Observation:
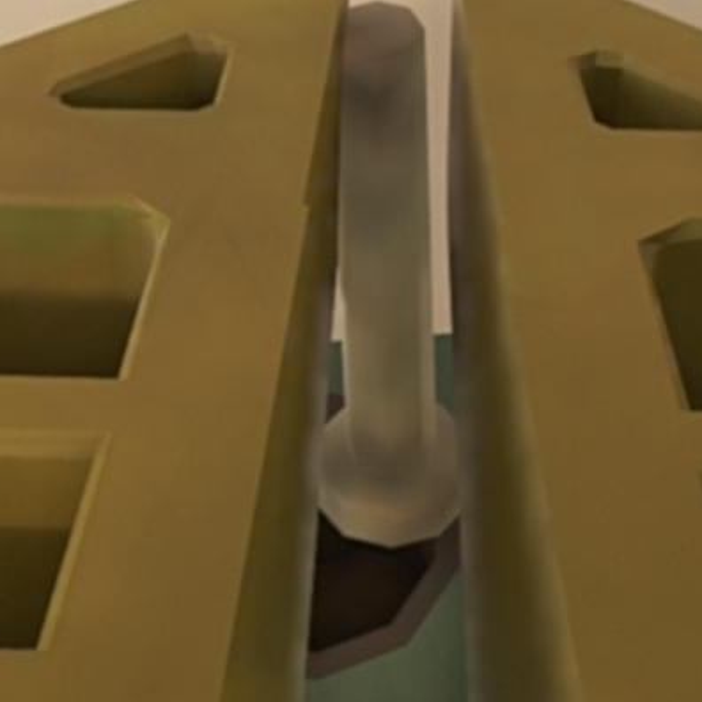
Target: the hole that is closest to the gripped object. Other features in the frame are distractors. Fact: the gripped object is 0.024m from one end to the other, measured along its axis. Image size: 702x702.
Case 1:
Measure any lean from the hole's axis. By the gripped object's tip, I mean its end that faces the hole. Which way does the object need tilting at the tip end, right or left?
Right
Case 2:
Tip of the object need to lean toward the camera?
No
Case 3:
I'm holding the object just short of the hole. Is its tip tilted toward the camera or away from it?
Toward the camera.
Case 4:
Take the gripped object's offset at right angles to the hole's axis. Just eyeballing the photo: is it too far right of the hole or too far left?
It's too far right.
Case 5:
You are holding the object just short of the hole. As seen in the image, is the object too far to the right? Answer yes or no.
Yes
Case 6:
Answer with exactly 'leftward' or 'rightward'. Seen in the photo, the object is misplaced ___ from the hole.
rightward
